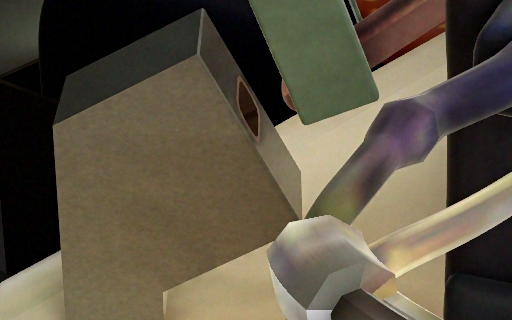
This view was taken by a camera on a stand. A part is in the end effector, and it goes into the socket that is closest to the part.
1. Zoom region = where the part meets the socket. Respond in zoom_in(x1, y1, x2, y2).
zoom_in(230, 0, 510, 280)
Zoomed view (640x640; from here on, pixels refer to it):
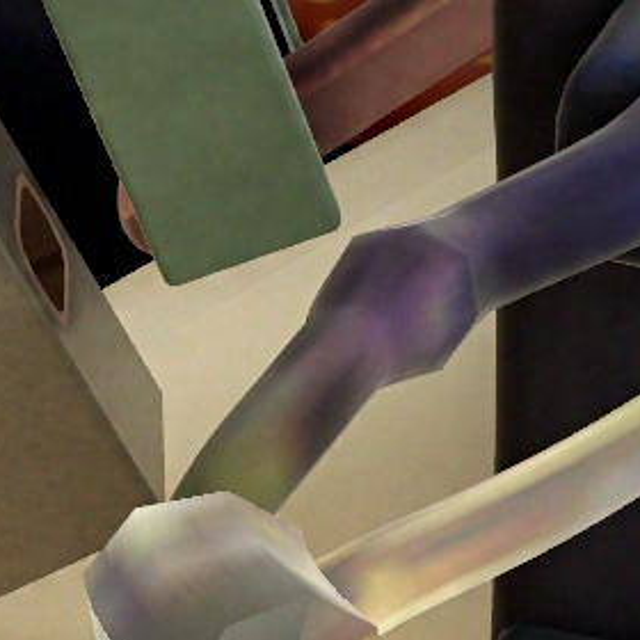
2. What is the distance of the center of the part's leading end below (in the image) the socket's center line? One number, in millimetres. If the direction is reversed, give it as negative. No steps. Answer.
+1.9
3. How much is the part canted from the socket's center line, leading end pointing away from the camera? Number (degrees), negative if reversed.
+2
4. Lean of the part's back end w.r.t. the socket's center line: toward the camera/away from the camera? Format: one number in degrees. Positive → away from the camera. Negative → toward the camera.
-2
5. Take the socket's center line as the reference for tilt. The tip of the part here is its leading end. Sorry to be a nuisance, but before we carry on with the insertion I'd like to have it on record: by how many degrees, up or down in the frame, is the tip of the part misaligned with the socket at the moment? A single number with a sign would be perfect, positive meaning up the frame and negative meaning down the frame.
-8°
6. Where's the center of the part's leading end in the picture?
(128, 223)
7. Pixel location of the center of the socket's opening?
(42, 248)
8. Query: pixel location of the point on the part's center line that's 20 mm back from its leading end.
(258, 136)
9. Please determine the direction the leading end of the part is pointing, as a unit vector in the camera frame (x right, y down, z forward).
[-0.81, 0.54, 0.26]
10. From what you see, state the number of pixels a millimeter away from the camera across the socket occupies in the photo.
1.7
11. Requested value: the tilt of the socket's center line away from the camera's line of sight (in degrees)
77
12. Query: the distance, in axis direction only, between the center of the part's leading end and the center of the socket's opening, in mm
11.2
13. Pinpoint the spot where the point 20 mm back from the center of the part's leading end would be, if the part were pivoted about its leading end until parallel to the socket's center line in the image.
(269, 155)
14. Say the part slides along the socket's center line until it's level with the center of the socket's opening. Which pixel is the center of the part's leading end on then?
(50, 261)
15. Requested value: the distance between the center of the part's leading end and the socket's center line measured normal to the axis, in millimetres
2.1
